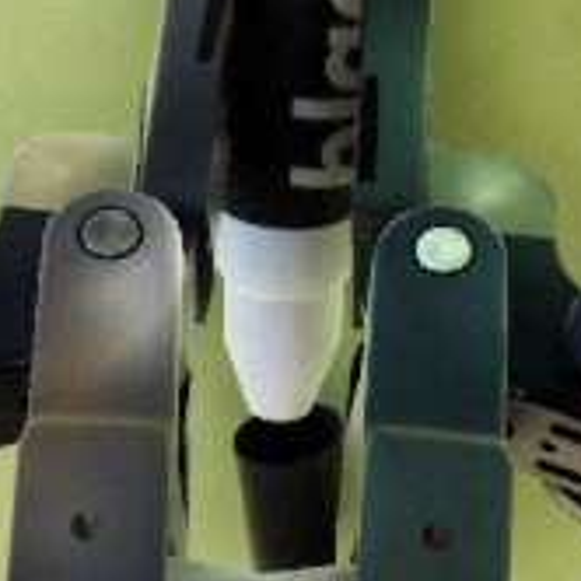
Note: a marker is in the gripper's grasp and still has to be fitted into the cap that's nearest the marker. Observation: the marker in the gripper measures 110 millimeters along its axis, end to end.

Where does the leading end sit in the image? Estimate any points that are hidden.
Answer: (279, 404)
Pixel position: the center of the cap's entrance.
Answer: (288, 434)
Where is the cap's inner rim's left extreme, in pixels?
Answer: (233, 446)
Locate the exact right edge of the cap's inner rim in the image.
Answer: (342, 421)
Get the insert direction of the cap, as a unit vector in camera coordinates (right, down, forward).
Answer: [0.17, 0.82, 0.55]
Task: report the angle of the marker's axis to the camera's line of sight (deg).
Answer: 58°
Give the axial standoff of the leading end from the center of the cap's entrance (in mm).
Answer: 6.0 mm
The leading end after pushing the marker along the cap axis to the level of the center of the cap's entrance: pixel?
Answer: (288, 443)
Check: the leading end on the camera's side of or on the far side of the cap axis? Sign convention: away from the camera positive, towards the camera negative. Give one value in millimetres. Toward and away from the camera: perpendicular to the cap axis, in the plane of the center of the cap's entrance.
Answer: -2.1
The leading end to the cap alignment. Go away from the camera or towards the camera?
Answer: Away
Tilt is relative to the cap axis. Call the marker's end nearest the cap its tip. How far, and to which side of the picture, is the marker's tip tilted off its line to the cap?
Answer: 13° to the left
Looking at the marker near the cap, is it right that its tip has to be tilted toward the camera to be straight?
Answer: Yes
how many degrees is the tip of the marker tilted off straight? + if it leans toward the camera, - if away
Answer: -3°
